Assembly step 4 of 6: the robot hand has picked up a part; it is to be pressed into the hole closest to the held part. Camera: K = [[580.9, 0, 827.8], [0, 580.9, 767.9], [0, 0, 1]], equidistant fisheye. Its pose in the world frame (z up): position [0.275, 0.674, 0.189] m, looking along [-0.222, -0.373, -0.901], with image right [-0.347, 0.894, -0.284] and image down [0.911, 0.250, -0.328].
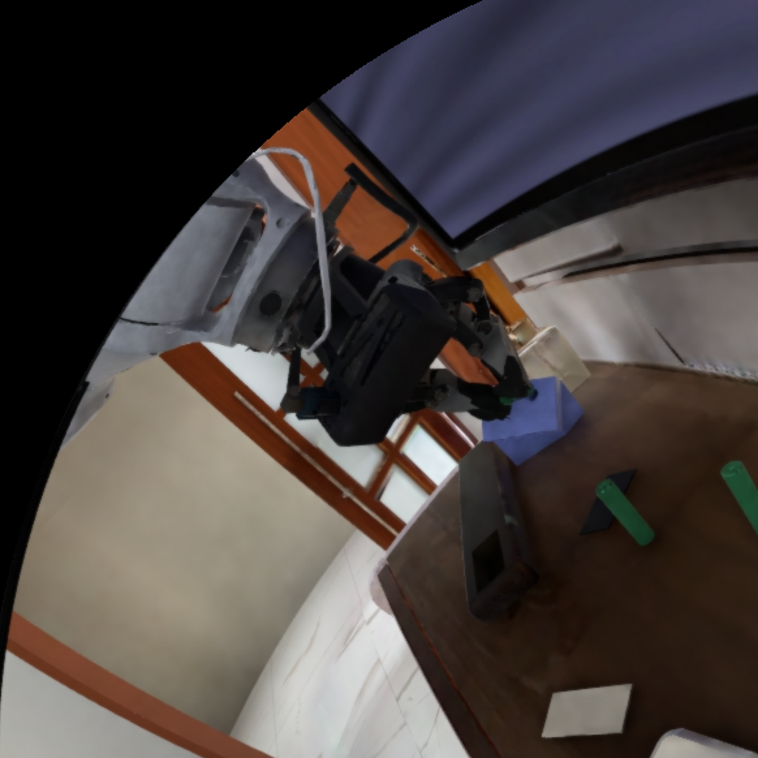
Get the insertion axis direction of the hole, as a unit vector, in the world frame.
[-0.55, -0.71, -0.43]
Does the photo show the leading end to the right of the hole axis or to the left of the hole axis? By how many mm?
Right, 2.5 mm
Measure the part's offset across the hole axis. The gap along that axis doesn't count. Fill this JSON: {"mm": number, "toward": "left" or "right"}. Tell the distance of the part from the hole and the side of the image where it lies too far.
{"mm": 2.5, "toward": "right"}
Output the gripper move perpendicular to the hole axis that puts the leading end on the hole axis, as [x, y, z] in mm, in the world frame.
[2.3, -1.8, 0.0]
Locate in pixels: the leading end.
x=527, y=389
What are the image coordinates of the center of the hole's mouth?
x=530, y=394
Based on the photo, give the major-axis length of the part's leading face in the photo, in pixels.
15 px
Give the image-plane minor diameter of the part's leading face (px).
13 px
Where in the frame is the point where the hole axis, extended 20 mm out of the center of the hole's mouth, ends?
x=526, y=392
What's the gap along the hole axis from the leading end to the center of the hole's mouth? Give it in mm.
Hard to tell from nearly end-on: about 5 to 53 mm. A side view would settle it.
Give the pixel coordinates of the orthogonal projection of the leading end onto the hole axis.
x=524, y=392
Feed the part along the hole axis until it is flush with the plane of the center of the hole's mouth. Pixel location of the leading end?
x=533, y=391
